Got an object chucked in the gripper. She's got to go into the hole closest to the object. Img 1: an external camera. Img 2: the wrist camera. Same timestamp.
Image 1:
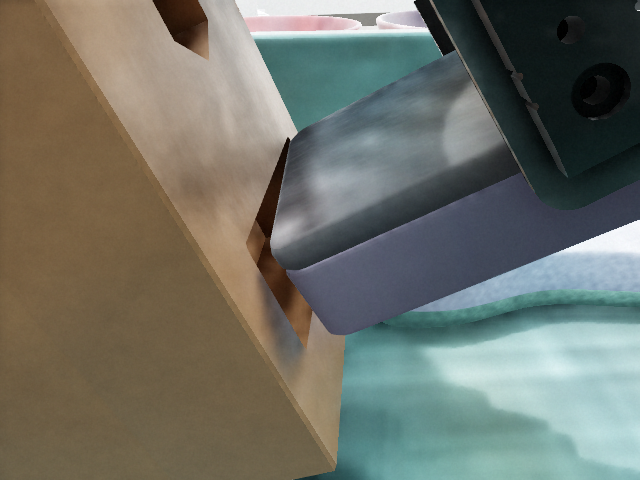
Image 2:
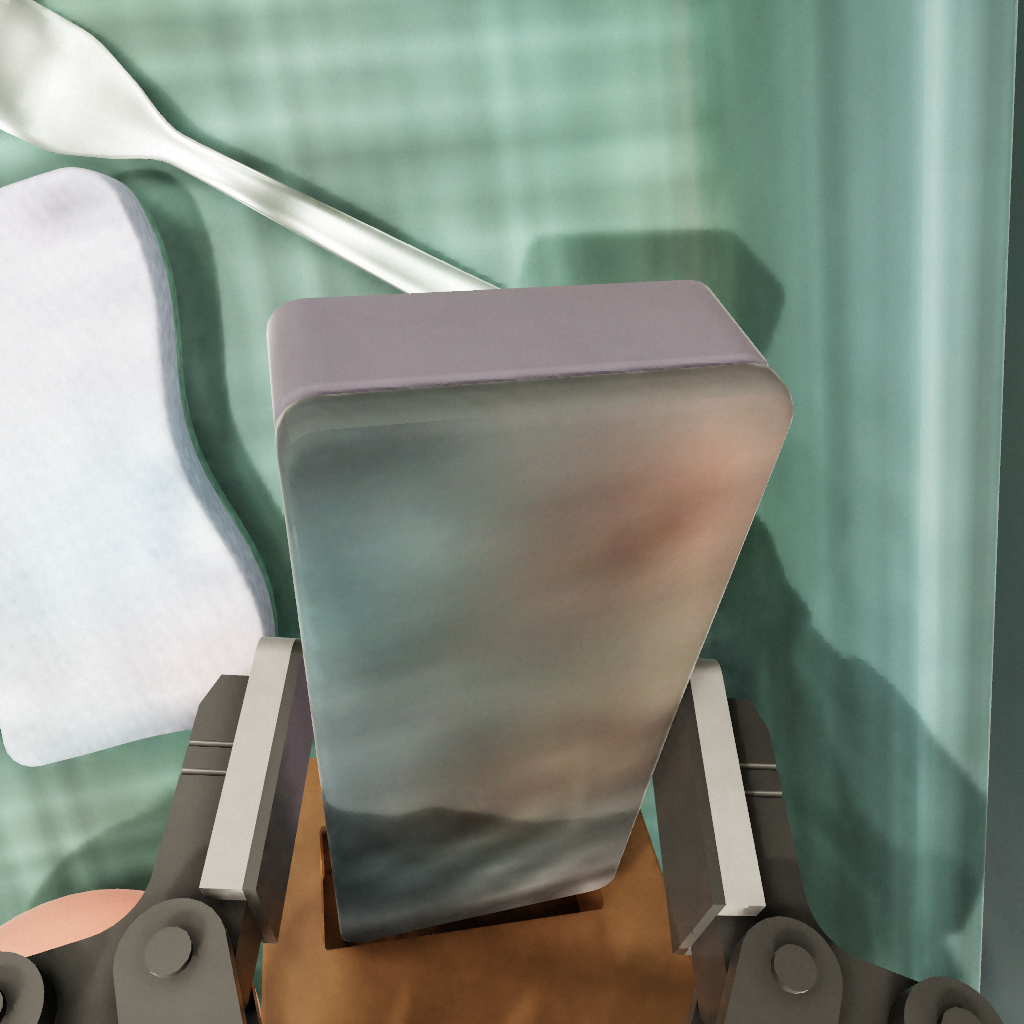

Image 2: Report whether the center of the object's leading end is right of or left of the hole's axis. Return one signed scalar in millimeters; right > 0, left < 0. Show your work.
Leading end at (469, 859), hole at (459, 866)
Gap along the axis ≈ 2.8 mm
Pushed straight in, it lands at (468, 867)
Its miss has a component of 8.9 px right
Scale that way ≈ 5.02 px/mm
Offset = 8.9 / 5.02 = 1.8 mm
Answer: +1.8
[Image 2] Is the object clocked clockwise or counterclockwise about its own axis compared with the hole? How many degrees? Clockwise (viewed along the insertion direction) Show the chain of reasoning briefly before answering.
Across its leading end, its midline runs from (340, 886) to (589, 835)
Matched to the hole, that would run from (340, 878) to (591, 841)
So it's rolled about 3° counterclockwise
Answer: 3 deg counterclockwise
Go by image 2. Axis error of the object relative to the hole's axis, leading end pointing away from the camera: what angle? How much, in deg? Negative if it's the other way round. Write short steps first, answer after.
If it were straight, the object would be seen about 30° from end-on
It's seen about 24° from end-on
Its rear end leans 30 - 24 = 6° closer to the camera, so its leading end points farther from the camera
Answer: +6
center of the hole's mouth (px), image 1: (295, 227)
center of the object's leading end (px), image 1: (305, 225)
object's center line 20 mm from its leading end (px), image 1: (388, 187)
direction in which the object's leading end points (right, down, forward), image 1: [-0.87, 0.39, 0.29]
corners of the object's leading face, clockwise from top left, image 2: (334, 829), (572, 784), (607, 890), (347, 948)
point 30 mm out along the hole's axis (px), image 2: (469, 777)
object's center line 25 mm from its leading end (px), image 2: (476, 797)
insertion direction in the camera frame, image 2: [-0.10, 0.78, 0.61]
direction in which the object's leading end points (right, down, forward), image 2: [-0.09, 0.72, 0.69]
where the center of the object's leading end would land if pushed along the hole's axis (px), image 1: (294, 229)
